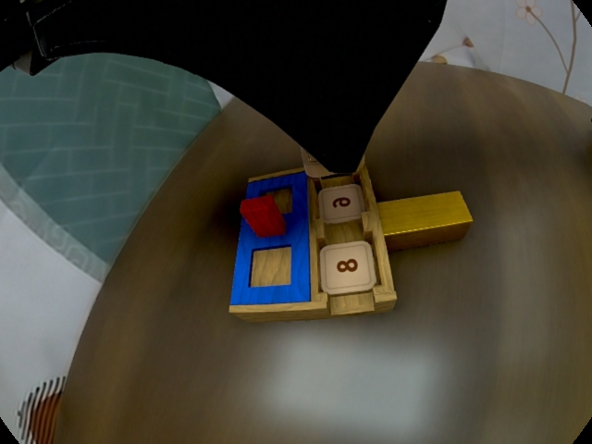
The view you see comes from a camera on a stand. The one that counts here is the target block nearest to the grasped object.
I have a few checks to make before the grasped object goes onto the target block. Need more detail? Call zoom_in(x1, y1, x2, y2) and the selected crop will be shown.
zoom_in(240, 100, 400, 260)
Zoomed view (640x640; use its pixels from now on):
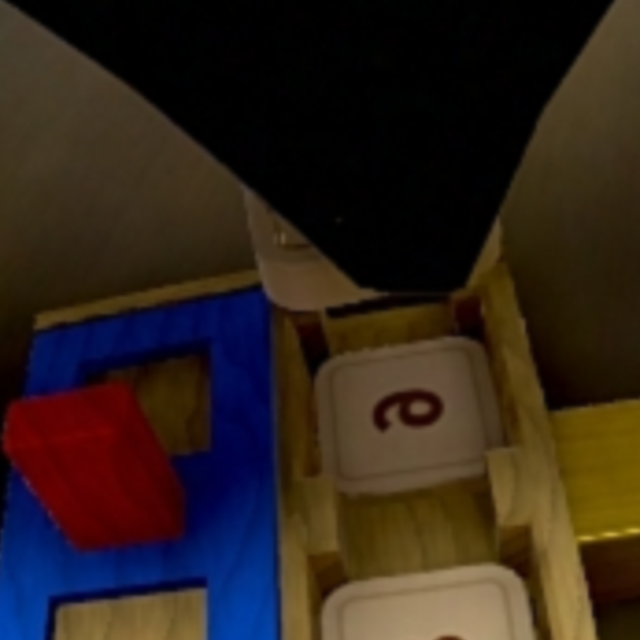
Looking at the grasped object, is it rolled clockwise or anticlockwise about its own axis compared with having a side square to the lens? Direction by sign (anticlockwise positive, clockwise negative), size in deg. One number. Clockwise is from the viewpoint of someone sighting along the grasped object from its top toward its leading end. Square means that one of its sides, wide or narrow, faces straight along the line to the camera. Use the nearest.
6
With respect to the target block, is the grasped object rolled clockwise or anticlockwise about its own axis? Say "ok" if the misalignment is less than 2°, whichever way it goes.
Anticlockwise
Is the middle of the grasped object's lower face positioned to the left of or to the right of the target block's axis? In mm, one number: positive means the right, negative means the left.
-0.1
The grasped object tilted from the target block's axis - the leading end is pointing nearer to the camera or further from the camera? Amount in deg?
0°
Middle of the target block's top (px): (406, 410)
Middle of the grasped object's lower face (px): (368, 220)
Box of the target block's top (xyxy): [309, 328, 515, 502]
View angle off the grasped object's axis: 50°
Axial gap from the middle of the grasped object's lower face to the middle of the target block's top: 37.5 mm
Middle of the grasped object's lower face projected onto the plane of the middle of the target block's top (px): (406, 411)
